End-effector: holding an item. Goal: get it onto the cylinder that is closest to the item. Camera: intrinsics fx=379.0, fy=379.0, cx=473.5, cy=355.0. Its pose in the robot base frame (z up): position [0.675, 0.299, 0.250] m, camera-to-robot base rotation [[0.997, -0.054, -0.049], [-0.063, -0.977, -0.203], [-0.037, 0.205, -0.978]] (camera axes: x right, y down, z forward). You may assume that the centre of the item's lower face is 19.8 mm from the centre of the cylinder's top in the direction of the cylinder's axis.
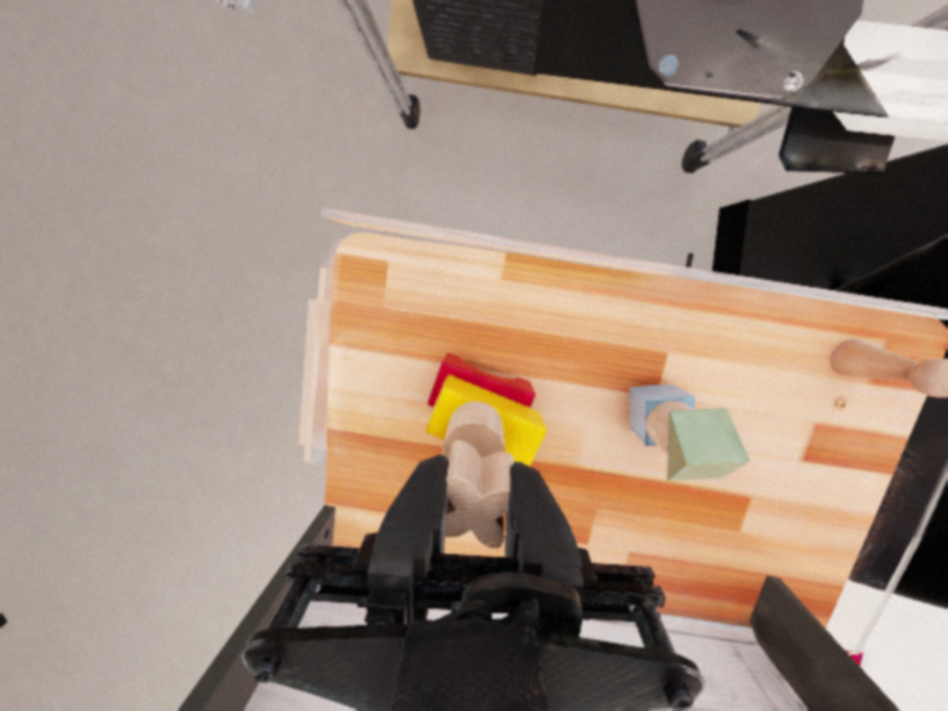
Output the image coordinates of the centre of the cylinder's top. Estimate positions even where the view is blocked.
[473, 451]
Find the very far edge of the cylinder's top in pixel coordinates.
[471, 480]
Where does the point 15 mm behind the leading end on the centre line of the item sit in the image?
[476, 496]
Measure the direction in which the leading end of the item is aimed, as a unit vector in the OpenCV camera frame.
[0.03, -0.29, 0.96]
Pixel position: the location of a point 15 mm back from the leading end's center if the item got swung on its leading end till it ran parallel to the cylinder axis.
[476, 493]
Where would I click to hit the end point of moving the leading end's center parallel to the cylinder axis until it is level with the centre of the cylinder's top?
[478, 451]
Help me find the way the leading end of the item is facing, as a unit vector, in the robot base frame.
[0.00, 0.09, -1.00]
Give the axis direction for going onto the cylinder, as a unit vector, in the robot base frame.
[0.00, 0.00, -1.00]
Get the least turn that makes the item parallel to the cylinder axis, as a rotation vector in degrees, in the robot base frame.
[-5, 0, 0]
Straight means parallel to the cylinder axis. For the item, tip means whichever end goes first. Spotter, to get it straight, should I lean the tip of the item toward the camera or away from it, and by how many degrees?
Away from the camera, 5°
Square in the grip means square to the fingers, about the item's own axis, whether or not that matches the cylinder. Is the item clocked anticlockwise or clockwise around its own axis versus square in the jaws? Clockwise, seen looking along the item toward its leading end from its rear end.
clockwise
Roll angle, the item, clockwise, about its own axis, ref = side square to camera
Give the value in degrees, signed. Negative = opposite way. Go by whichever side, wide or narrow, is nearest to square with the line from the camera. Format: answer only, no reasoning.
11
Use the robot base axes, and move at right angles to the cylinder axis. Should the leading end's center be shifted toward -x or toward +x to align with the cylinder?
-x
